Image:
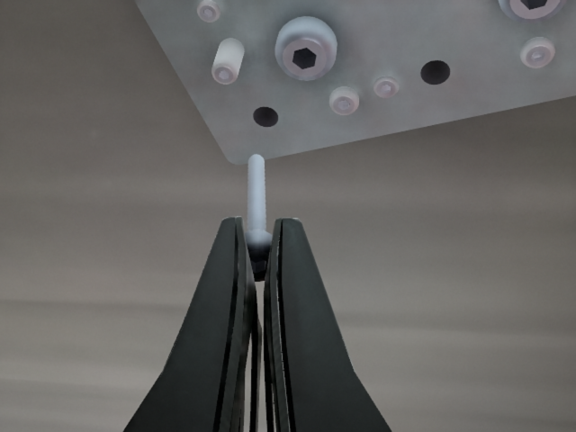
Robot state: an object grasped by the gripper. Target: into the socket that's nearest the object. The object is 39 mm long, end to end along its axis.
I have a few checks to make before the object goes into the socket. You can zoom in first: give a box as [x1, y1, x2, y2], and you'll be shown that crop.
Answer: [100, 0, 380, 280]
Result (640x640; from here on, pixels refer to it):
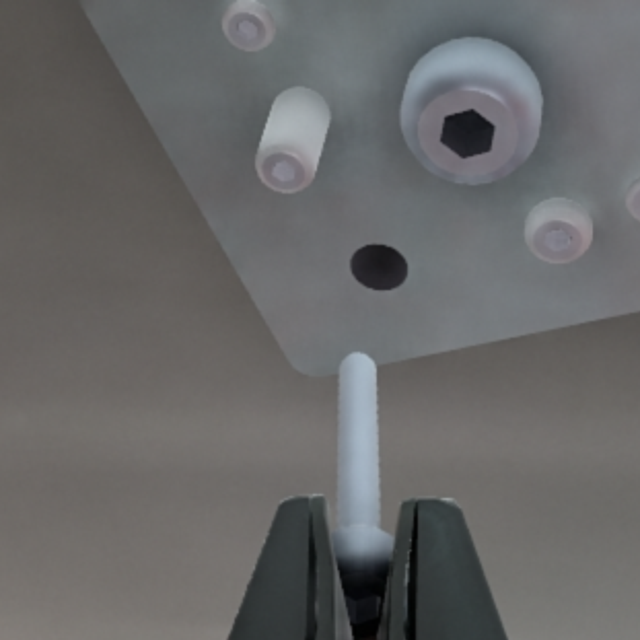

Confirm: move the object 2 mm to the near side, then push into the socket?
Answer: Not yet. That move goes the wrong way. Swing the object's rear end 5° left and 18° to the far side, pivoting on its leading end. Shift the object 2 mm to the far side. Then slide it straight in.

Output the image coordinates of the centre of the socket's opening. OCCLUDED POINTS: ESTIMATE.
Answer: (379, 267)

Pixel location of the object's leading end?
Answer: (357, 366)

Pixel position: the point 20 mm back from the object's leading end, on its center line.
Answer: (358, 471)

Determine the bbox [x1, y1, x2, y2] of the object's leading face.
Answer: [338, 349, 376, 383]

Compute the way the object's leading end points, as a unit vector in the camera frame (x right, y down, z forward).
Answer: [-0.04, -0.50, 0.86]

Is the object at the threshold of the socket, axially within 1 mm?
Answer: No

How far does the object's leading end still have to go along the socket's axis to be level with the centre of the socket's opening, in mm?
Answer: 17 mm

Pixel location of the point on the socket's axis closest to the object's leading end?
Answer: (354, 382)
